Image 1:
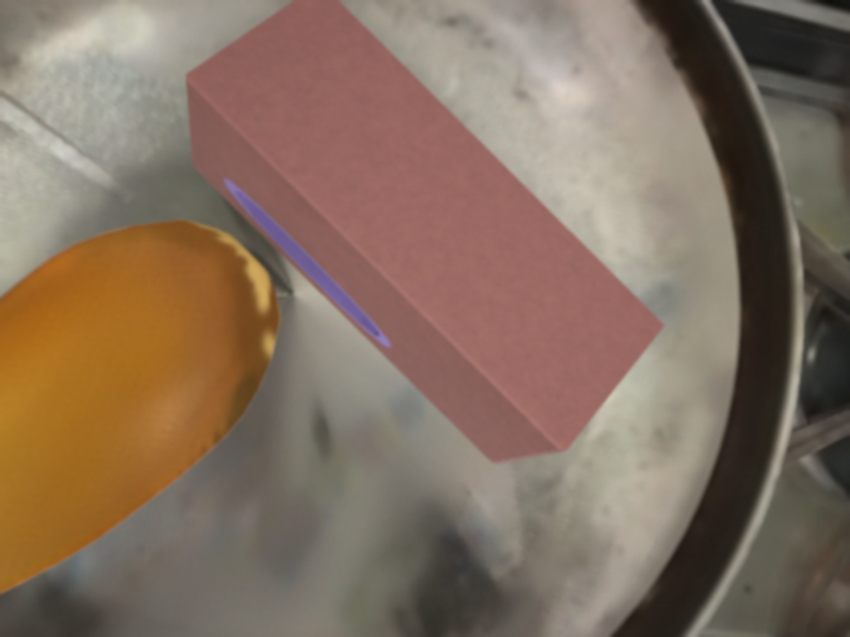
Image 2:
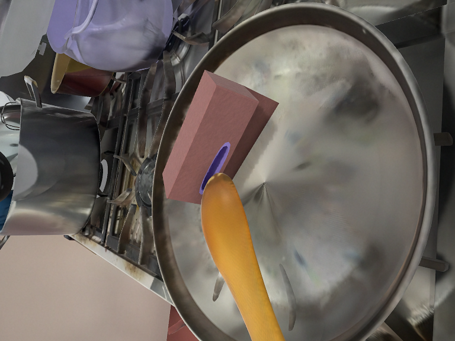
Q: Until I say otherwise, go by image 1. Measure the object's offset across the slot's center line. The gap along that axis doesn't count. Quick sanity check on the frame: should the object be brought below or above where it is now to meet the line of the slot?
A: Below

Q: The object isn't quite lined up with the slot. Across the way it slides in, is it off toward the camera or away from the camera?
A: toward
